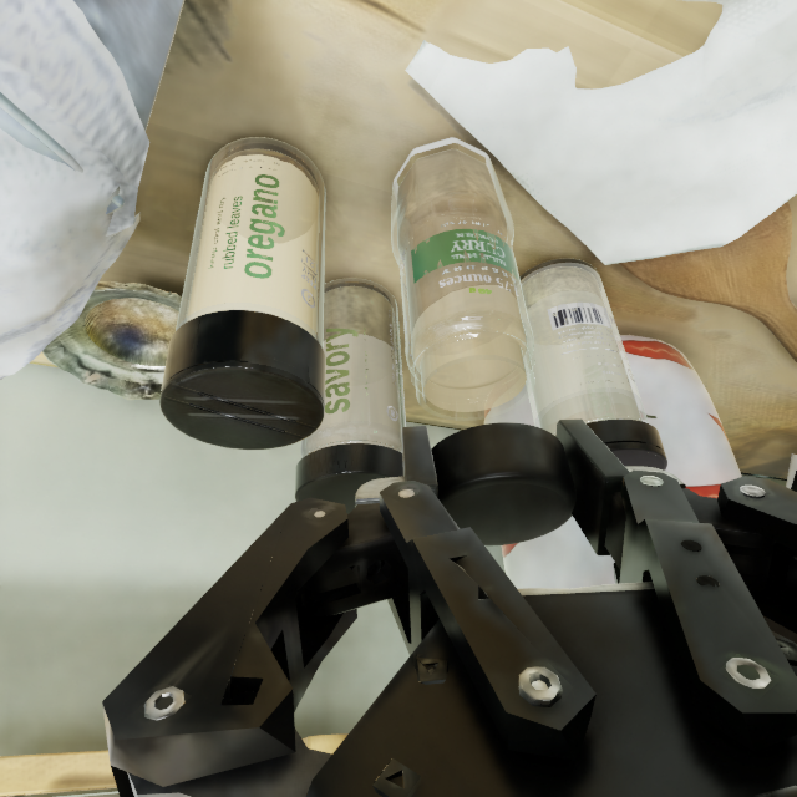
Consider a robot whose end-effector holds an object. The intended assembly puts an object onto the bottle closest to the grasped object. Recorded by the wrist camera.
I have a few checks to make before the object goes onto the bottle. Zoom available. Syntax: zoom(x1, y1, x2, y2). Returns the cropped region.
zoom(340, 310, 640, 610)
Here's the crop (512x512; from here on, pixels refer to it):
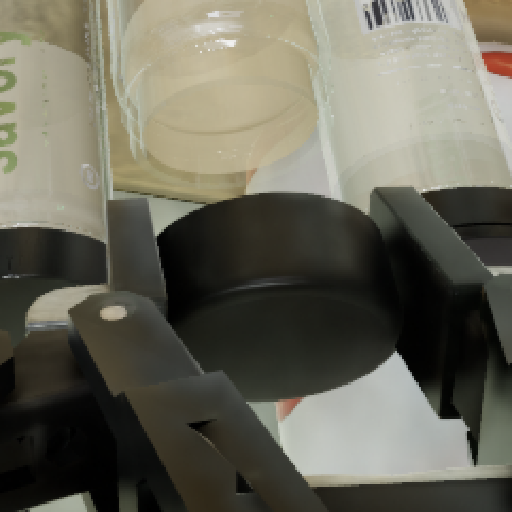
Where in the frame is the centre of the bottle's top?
(231, 137)
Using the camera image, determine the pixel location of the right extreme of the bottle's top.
(334, 121)
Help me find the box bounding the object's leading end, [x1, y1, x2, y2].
[141, 190, 383, 320]
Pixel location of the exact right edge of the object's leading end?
(383, 245)
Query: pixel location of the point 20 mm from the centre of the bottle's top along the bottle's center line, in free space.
(245, 234)
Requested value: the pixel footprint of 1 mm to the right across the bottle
5.5
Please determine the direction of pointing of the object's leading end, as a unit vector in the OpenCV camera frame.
[-0.03, -0.78, 0.62]
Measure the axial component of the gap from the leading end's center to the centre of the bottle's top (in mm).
26
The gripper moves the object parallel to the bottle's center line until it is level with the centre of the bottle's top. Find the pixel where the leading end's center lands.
(241, 135)
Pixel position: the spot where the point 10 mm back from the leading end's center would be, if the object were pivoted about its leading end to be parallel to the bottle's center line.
(269, 316)
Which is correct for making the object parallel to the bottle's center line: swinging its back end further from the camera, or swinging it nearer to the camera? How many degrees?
6 deg further
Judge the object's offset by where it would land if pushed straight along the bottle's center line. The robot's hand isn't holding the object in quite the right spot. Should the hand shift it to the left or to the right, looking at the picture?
It should shift it to the left.
